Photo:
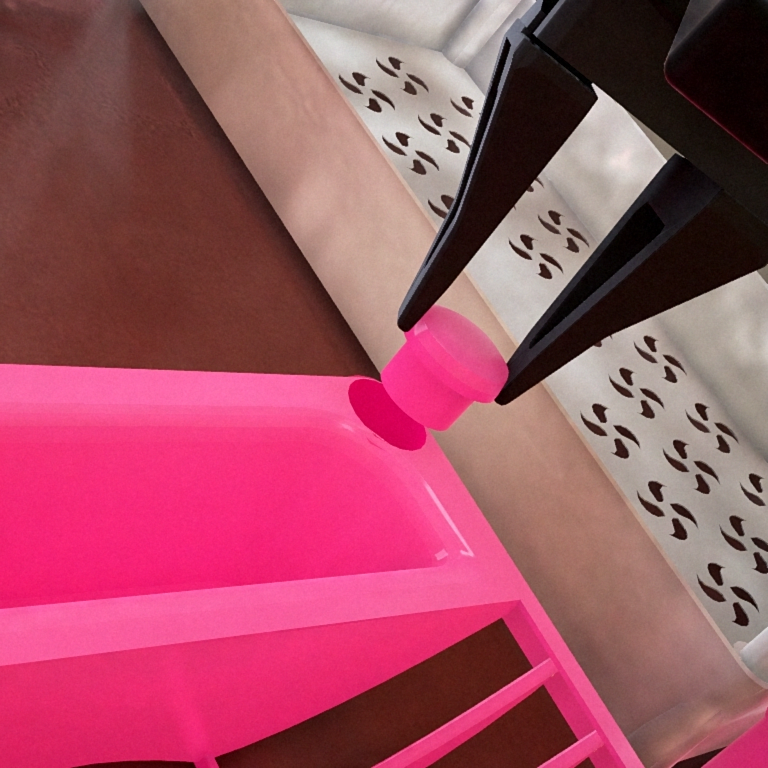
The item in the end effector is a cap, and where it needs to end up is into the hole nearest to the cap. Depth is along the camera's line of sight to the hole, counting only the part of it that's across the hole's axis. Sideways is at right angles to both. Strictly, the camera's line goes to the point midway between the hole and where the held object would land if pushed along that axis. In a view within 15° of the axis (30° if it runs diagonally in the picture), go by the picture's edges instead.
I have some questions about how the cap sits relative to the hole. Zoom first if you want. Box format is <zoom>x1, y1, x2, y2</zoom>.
<zoom>300, 320, 510, 530</zoom>
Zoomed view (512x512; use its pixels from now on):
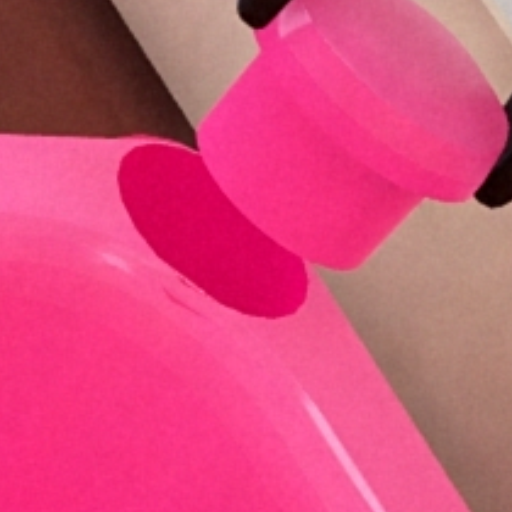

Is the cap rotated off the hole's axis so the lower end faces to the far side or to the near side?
Near side

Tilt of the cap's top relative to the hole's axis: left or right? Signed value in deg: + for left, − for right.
0

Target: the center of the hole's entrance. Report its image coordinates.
[212, 231]

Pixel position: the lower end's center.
[282, 192]

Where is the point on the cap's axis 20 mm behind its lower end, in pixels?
[404, 55]

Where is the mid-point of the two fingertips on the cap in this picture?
[362, 100]

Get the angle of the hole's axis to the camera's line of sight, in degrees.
60°

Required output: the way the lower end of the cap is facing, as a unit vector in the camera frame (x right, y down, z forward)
[-0.60, 0.69, 0.40]

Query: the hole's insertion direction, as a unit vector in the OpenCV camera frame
[-0.57, 0.66, 0.49]

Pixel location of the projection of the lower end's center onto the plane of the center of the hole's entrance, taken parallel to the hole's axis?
[234, 246]

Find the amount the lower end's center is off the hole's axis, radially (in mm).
2.8 mm

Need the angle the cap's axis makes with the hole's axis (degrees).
6°
